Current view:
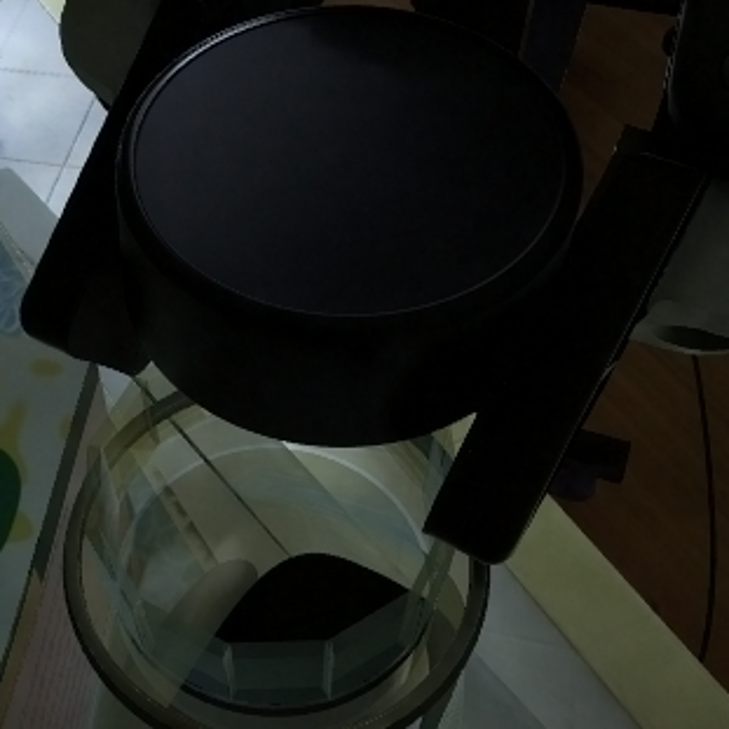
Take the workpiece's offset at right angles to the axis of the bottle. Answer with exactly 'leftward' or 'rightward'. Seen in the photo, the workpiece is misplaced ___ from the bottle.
rightward

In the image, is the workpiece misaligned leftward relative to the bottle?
No

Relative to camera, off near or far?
Far
